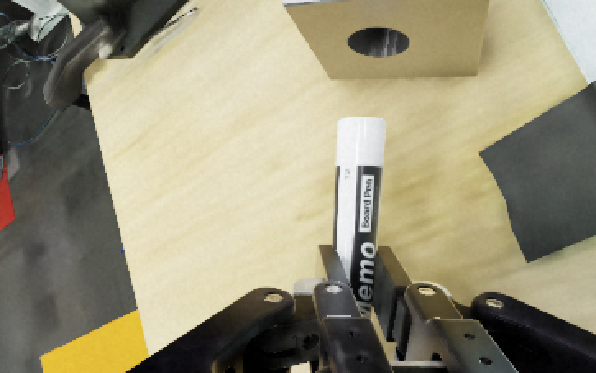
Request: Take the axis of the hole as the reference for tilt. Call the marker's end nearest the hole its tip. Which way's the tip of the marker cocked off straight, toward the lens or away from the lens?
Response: Toward
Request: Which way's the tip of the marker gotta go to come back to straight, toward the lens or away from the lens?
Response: Away
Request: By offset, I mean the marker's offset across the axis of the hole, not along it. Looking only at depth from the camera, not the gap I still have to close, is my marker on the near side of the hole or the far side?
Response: It's on the far side.
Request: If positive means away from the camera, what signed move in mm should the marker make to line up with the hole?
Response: -2.3 mm
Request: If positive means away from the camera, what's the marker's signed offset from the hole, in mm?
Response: +2.3 mm
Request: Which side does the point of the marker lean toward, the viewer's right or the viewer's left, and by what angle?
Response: The viewer's left, 4°
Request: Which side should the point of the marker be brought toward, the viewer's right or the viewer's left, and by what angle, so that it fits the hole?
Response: The viewer's right, 4°
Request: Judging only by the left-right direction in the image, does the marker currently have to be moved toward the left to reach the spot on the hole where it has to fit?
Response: No
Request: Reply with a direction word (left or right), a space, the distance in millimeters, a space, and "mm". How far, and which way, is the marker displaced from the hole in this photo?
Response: left 2.3 mm
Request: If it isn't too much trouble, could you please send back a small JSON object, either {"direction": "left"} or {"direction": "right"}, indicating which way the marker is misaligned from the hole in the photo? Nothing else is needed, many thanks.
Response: {"direction": "left"}
